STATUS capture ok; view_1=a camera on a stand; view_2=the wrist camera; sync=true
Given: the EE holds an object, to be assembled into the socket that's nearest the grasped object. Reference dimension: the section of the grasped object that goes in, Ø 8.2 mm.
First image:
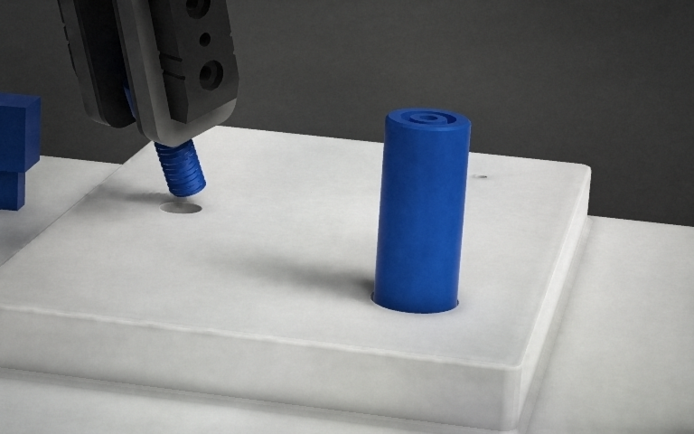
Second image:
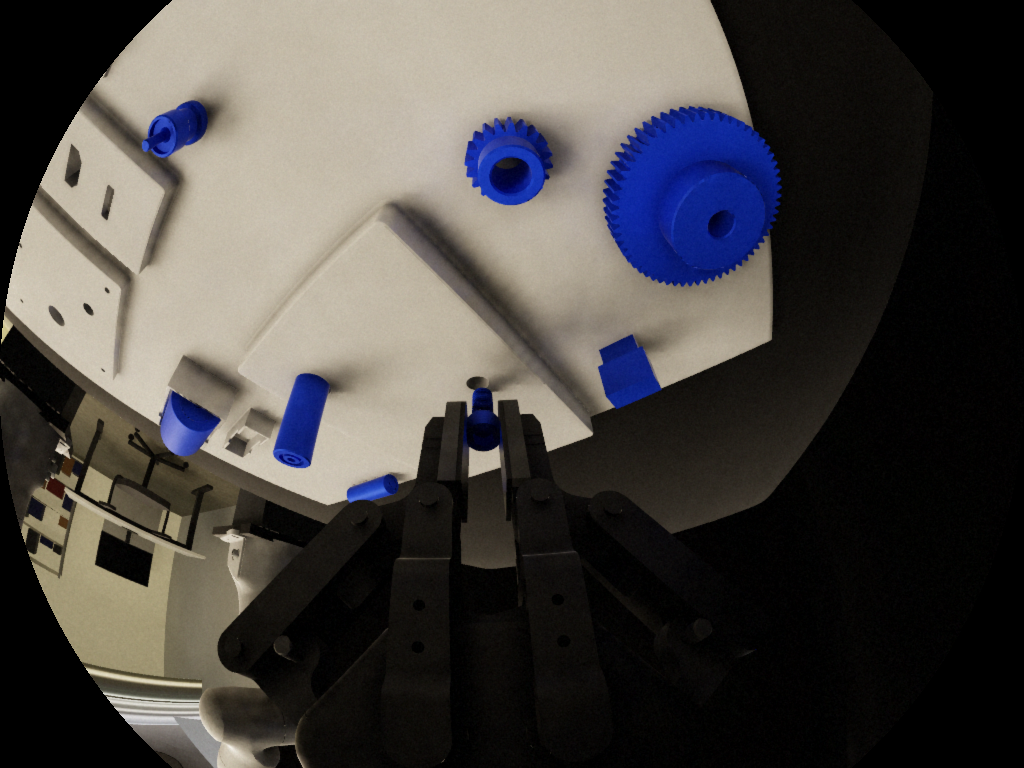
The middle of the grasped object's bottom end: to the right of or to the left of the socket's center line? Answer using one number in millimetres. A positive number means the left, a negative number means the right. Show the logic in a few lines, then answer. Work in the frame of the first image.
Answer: Leading end at (187, 187), socket at (180, 207)
Gap along the axis ≈ 3.6 mm
Pushed straight in, it lands at (187, 203)
Its miss has a component of 6.3 px to the right
Scale that way ≈ 4.62 px/mm
Offset = 6.3 / 4.62 = 1.4 mm
=> -1.4
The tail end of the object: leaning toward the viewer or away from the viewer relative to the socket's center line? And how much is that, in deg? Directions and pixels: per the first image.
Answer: toward, 15°
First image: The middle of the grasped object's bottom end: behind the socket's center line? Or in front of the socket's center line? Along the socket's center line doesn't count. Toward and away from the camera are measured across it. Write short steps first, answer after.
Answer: The first image: leading end at (187, 187), socket at (180, 207)
The second image: leading end at (482, 395), socket at (477, 383)
Let g be the gap along the axis, d the offset away from the first image's camera, and s the offset to the right in the first image
s ≈ 1.4 mm
In the first image it looks 4.4 mm out along the axis: 0.96 g + 0.28 d = 4.4
In the second image it looks 1.9 mm across the axis (right is positive): 0.78 d - 0.63 s = 1.9
Solving: g = 3.5 mm, d = 3.6 mm
=> behind
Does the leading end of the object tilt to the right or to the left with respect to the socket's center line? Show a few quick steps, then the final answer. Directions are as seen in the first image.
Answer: Leading end at (187, 187)
10 mm back along its center line: (175, 148)
If it were straight, that would be at (189, 142)
The difference has a component of 14.0 px to the left
At about 4.66 px/mm, that's 14.0 / 4.66 = 3.0 mm
Its tail end leans asin(3.0 / 10) = 17° that way, so its leading end points to the right
=> right
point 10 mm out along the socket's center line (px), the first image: (182, 162)
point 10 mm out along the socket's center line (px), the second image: (477, 403)
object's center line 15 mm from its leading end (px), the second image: (482, 415)
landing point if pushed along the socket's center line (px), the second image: (482, 388)
